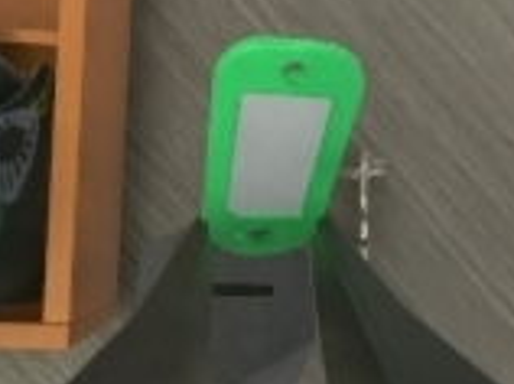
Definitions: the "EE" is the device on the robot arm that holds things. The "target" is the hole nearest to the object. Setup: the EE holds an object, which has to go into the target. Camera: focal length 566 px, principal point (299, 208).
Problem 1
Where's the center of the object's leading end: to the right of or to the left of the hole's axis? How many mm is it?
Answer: Right, 5.1 mm
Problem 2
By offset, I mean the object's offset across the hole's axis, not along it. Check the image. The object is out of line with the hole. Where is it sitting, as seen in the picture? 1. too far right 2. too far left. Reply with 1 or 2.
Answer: 1
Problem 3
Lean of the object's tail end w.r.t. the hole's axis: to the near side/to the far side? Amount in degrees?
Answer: Far side, 2°
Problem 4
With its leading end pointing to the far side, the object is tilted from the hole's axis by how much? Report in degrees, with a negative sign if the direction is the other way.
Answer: -2
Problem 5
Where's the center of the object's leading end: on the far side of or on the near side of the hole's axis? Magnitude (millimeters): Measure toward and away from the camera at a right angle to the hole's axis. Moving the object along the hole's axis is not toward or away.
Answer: Near side, 5.3 mm
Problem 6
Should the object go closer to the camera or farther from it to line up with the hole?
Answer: Farther
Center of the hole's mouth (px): (226, 289)
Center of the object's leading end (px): (255, 251)
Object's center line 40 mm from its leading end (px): (287, 97)
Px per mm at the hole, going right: 4.1
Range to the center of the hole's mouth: 14.1 cm
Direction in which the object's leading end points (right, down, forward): [-0.17, 0.63, 0.76]
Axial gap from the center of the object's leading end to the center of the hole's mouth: 26.4 mm
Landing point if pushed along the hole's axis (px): (244, 311)
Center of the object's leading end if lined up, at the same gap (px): (234, 226)
